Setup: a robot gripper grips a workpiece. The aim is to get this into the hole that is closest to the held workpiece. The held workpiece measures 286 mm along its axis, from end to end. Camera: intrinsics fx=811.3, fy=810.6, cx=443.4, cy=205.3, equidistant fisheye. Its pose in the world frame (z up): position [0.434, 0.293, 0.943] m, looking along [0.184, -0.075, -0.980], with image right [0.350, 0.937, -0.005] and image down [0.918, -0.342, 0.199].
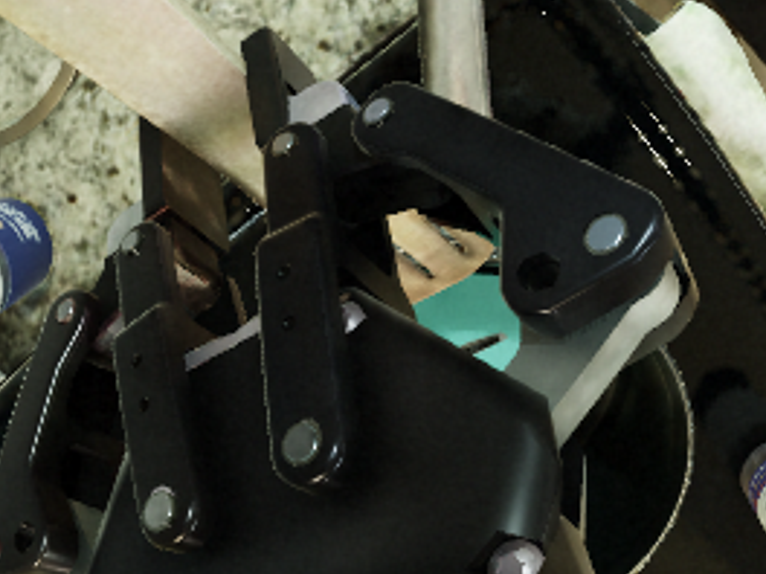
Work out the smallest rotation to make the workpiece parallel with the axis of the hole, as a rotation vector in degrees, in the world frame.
[-8, 14, -4]
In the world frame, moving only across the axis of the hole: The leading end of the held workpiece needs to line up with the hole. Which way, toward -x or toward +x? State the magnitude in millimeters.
15.8 mm +x
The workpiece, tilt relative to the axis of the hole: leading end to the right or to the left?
Right
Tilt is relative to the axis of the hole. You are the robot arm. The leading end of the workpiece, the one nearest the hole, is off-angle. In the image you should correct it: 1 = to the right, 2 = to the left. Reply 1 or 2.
2
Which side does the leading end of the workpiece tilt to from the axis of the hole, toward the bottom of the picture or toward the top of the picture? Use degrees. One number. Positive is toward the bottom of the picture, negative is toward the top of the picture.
+10
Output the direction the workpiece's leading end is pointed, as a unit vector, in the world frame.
[0.63, 0.16, -0.76]
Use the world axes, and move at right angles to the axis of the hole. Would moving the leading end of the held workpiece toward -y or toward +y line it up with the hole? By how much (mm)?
19.4 mm -y
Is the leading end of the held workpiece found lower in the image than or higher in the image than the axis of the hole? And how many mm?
22.8 mm higher
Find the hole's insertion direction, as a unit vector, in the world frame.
[0.44, 0.00, -0.90]
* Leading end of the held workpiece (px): (443,286)
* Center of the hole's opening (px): (444,360)
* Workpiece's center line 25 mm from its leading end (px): (414,263)
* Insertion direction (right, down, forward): [0.16, 0.22, 0.96]
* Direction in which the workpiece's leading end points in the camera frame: [0.37, 0.38, 0.85]
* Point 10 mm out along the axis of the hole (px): (441,359)
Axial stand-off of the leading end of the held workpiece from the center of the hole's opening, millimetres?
Hard to tell from nearly end-on: about 75 to 112 mm. A look from the side would settle it.
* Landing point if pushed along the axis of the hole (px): (472,309)
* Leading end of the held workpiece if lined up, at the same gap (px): (407,351)
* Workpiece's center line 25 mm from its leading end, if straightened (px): (431,276)
